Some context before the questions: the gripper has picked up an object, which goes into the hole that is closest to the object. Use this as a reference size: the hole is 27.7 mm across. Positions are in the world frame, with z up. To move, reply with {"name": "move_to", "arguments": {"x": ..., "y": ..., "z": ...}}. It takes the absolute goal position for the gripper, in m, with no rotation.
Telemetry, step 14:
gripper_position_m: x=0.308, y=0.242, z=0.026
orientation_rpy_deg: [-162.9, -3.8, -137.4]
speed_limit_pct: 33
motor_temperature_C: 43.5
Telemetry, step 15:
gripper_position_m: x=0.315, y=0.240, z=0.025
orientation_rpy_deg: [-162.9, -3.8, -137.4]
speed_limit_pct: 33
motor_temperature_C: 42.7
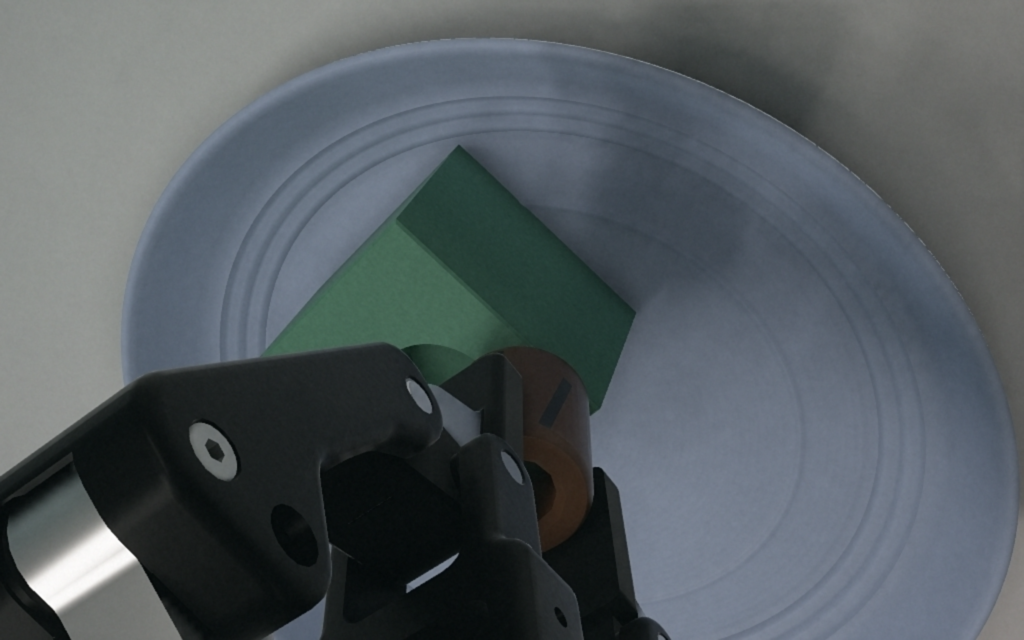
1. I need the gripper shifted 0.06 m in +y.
{"name": "move_to", "arguments": {"x": 0.315, "y": 0.300, "z": 0.025}}
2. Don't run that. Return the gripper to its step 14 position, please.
{"name": "move_to", "arguments": {"x": 0.308, "y": 0.242, "z": 0.026}}
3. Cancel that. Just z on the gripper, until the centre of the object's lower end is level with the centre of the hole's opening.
{"name": "move_to", "arguments": {"x": 0.315, "y": 0.240, "z": 0.020}}
